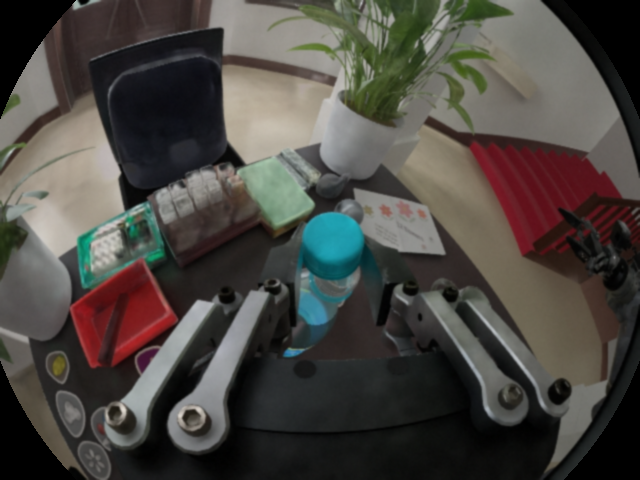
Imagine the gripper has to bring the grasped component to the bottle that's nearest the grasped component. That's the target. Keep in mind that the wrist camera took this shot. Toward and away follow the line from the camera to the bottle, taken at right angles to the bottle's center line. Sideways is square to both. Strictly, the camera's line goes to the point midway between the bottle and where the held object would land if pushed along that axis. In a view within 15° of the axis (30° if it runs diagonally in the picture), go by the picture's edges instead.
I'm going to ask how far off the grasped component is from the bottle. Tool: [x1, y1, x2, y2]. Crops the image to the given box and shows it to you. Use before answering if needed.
[270, 210, 390, 330]
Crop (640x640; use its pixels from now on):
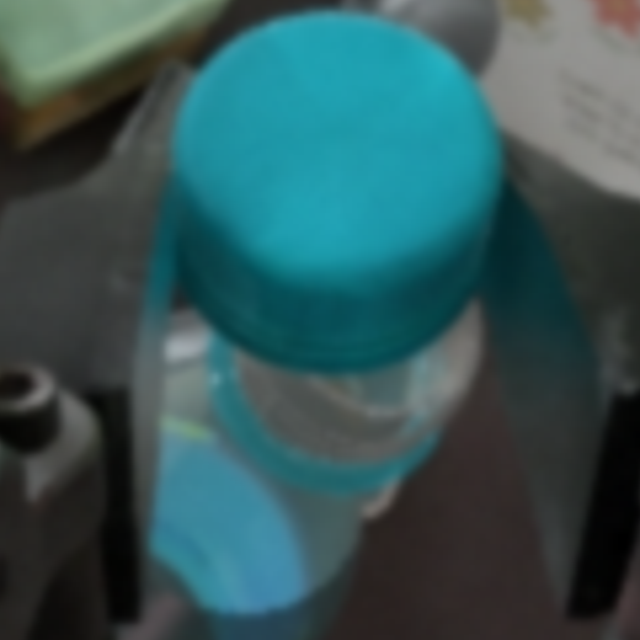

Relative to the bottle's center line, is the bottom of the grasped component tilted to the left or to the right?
Right

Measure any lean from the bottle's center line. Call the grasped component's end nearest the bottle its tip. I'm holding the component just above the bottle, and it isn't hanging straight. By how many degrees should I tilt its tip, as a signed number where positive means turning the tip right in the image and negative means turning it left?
-12°

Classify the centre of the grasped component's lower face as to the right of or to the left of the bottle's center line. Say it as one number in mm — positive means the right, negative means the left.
-10

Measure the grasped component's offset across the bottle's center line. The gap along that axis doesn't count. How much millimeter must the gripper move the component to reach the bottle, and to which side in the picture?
10 mm to the right

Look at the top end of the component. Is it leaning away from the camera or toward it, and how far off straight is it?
Toward the camera, 9 degrees

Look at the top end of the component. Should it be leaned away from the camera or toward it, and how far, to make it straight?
Away from the camera, 9 degrees

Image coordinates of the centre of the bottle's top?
x=378, y=316

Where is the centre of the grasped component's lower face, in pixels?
x=327, y=229

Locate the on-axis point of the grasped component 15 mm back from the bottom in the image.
x=339, y=149

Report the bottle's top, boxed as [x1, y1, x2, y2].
[269, 216, 482, 423]

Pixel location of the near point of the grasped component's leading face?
x=236, y=351

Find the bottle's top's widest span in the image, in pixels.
229 px

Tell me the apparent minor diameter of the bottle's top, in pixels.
193 px

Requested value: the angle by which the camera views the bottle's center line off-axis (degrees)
32 deg

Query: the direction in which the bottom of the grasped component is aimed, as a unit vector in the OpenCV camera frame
[-0.02, 0.52, 0.85]

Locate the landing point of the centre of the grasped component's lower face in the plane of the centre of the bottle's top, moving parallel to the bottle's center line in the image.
x=303, y=265

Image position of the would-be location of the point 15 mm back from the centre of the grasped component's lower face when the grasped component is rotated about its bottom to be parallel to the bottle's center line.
x=380, y=152

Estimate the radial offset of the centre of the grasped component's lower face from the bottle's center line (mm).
10 mm
